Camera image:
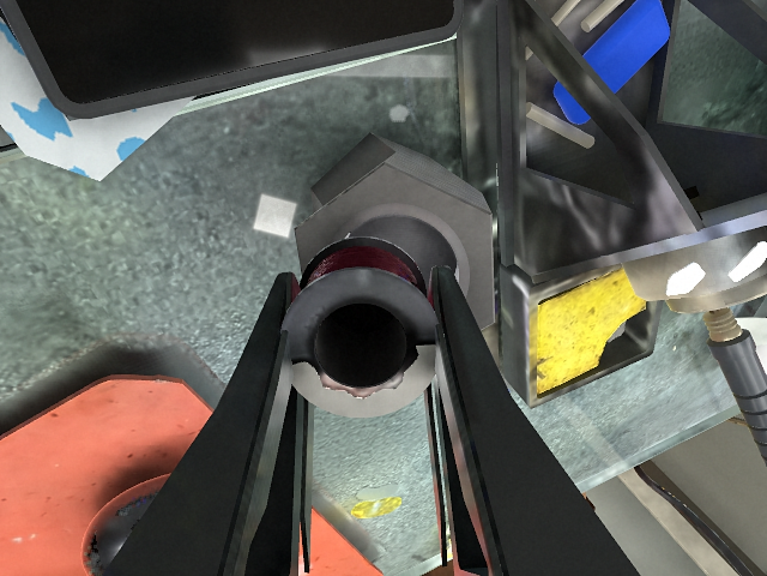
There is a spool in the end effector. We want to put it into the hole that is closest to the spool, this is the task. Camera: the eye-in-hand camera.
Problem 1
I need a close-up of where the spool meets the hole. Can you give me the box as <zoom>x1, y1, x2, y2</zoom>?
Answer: <zoom>220, 100, 550, 430</zoom>
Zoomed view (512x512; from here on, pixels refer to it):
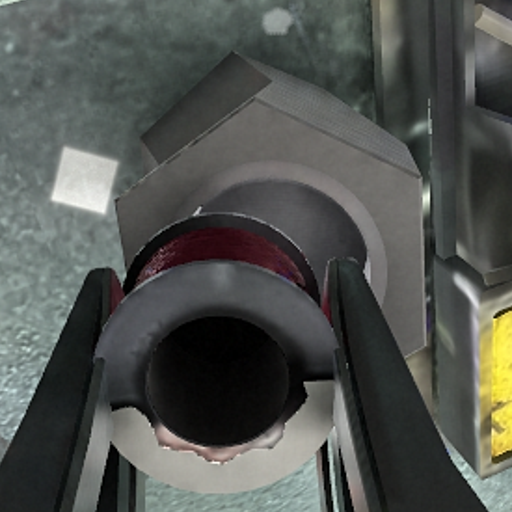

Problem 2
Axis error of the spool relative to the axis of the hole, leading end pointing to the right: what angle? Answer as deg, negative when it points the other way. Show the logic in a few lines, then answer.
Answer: Leading end at [220, 308]
20 mm back along its center line: [219, 363]
If it were straight, that would be at [196, 364]
The difference has a component of 20.5 px to the right
At about 7.81 px/mm, that's 20.5 / 7.81 = 2.6 mm
Its back end leans asin(2.6 / 20) = 7° that way, so its leading end points to the left
Final answer: -7

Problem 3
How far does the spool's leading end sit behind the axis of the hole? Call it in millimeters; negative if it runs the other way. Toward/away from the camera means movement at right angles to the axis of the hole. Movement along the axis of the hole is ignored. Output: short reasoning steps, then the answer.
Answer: Leading end at [220, 308], hole at [271, 274]
Gap along the axis ≈ 9.4 mm
Pushed straight in, it lands at [229, 288]
Its miss has a component of 27.3 px away from the viewer
Scale that way ≈ 5.74 px/mm
Offset = 27.3 / 5.74 = 4.8 mm
Final answer: 4.8

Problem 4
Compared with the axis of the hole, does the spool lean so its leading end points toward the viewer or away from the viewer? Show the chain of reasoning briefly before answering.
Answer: Leading end at [220, 308]
20 mm back along its center line: [219, 363]
If it were straight, that would be at [196, 364]
The difference has a component of 7.8 px toward the viewer
At about 7.0 px/mm, that's 7.8 / 7.0 = 1.1 mm
Its back end leans asin(1.1 / 20) = 3° that way, so its leading end points away from the viewer
Final answer: away

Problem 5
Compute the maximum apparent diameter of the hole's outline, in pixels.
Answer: 196 px

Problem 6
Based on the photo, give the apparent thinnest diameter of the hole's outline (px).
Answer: 184 px

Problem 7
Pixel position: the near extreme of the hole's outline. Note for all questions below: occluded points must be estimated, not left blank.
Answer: [305, 183]

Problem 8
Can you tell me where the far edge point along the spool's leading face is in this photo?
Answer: [191, 394]

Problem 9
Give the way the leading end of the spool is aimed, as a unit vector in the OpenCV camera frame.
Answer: [-0.03, -0.33, 0.94]
